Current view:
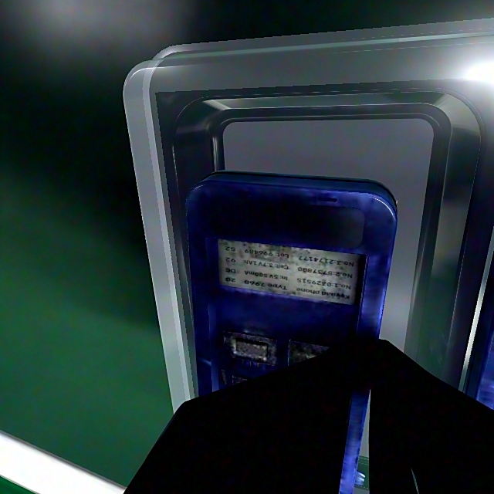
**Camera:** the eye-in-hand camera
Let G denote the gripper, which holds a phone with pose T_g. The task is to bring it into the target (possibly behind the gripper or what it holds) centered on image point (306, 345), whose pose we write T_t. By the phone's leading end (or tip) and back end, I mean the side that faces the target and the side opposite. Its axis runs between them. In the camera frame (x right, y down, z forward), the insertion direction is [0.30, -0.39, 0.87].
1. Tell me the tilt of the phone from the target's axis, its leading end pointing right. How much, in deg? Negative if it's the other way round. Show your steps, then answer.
Leading end at (289, 361)
10 mm back along its center line: (283, 382)
If it were straight, that would be at (282, 382)
The difference has a component of 0.6 px right
At about 3.21 px/mm, that's 0.6 / 3.21 = 0.2 mm
Its back end leans asin(0.2 / 10) = 1° that way, so its leading end points left
So: -1

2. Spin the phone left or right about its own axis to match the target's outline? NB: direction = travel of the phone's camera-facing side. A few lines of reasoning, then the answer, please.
Across its leading end, its midline runs from (210, 346) to (377, 378)
Matched to the target, that would run from (210, 349) to (377, 375)
So it's rolled about 3° right
So: left

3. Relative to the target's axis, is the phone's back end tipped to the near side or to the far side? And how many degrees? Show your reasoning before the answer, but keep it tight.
Leading end at (289, 361)
10 mm back along its center line: (283, 382)
If it were straight, that would be at (282, 382)
The difference has a component of 0.2 px to the near side
At about 2.37 px/mm, that's 0.2 / 2.37 = 0.1 mm
Its back end leans asin(0.1 / 10) = 1° that way, so its leading end points to the far side
So: near side, 1°

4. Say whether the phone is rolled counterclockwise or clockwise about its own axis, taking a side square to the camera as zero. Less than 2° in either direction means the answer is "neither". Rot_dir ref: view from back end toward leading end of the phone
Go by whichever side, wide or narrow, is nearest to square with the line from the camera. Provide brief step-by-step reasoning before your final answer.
Across its leading end, its midline runs from (210, 346) to (377, 378)
Square to the camera, that would run from (211, 335) to (373, 389)
So it's rolled about 10° counterclockwise
So: counterclockwise

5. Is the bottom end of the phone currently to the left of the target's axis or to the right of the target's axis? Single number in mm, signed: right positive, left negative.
-4.0

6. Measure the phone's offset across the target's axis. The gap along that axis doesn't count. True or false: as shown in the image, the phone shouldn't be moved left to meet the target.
True

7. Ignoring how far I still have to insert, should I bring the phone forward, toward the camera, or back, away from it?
I should bring it forward.

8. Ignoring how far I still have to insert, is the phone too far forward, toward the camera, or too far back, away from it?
It's too far back.
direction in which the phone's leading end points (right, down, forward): [0.28, -0.38, 0.88]
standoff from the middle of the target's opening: 3.3 mm
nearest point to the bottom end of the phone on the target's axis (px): (304, 352)
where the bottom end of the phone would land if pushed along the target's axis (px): (291, 355)
